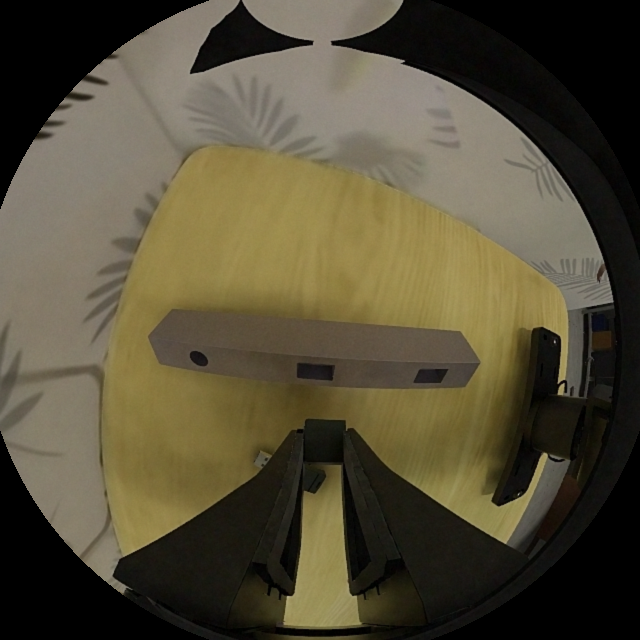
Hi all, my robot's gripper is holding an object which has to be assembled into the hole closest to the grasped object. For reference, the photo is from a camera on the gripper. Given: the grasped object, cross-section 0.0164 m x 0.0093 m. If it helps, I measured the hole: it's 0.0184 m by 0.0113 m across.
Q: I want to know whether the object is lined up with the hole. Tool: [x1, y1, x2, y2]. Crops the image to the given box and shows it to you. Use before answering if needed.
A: [250, 310, 430, 490]
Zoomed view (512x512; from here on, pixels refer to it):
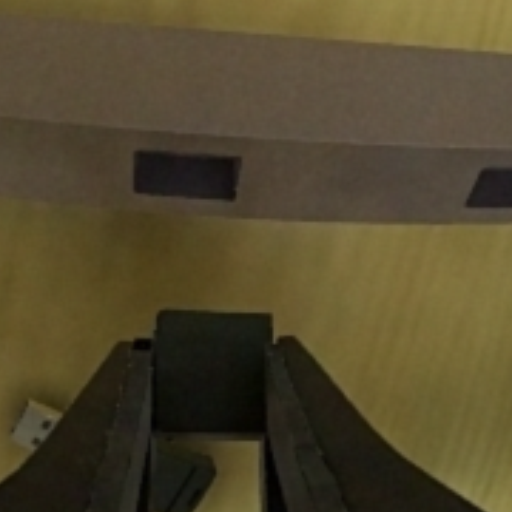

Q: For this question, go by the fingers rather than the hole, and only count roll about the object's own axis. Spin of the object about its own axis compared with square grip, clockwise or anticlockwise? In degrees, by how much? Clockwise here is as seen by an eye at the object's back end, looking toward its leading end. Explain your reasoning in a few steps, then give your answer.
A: Across its leading end, its midline runs from [153, 315] to [264, 321]
Square in the fingers, that would run from [153, 318] to [265, 318]
So it's rolled about 9° clockwise
=> 9° clockwise

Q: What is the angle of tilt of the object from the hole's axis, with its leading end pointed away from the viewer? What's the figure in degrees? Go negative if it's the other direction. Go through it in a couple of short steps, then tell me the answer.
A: If it were straight, the object would be seen about 59° from end-on
It's seen about 72° from end-on
Its back end leans 72 - 59 = 13° away from the viewer, so its leading end points toward the viewer
=> -13

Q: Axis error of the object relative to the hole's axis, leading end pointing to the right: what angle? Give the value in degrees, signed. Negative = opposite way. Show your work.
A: Leading end at [209, 319]
10 mm back along its center line: [209, 385]
If it were straight, that would be at [208, 380]
The difference has a component of 1.9 px to the right
At about 7.34 px/mm, that's 1.9 / 7.34 = 0.3 mm
Its back end leans asin(0.3 / 10) = 2° that way, so its leading end points to the left
=> -2

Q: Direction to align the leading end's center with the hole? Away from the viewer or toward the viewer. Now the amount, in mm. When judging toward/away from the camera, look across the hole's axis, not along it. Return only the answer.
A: 0.0 mm

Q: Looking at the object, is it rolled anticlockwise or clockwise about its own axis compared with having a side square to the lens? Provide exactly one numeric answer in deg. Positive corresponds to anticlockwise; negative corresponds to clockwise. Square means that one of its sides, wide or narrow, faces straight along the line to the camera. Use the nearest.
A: -10

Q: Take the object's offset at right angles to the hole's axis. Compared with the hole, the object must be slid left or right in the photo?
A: Left

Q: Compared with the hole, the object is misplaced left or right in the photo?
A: Right

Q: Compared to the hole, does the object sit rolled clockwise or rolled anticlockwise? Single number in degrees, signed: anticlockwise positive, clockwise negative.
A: -5

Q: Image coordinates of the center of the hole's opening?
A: [185, 176]

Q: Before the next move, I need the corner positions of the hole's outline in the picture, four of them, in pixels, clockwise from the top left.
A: [133, 148], [242, 157], [234, 201], [132, 193]

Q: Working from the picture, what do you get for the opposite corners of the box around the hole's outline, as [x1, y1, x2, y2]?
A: [132, 148, 242, 201]

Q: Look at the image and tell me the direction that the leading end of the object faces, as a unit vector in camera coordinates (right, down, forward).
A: [0.01, -0.74, 0.68]

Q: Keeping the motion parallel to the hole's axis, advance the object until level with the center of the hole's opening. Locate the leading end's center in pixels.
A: [212, 177]

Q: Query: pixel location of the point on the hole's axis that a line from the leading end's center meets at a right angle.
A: [177, 317]
